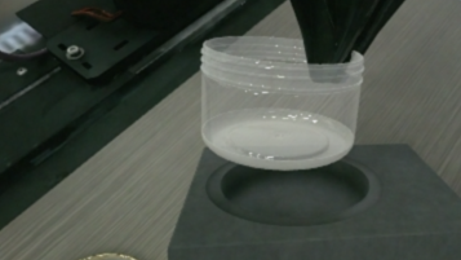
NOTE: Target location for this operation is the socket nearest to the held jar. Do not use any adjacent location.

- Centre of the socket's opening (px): [296, 180]
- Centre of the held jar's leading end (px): [279, 142]
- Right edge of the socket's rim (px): [368, 180]
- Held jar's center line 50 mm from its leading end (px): [285, 52]
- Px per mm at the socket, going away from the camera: 0.8
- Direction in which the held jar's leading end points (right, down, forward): [-0.10, 0.95, 0.29]
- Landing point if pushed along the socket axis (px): [278, 178]

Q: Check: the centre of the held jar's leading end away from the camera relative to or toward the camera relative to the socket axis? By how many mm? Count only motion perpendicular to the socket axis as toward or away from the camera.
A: Away, 1.7 mm

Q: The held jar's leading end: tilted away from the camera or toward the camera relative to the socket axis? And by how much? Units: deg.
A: Away, 1.6°

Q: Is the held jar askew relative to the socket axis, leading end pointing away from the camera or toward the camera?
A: Away

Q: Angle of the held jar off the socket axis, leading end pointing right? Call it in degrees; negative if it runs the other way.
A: -3.0

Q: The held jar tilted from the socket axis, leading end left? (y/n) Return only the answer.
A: Yes
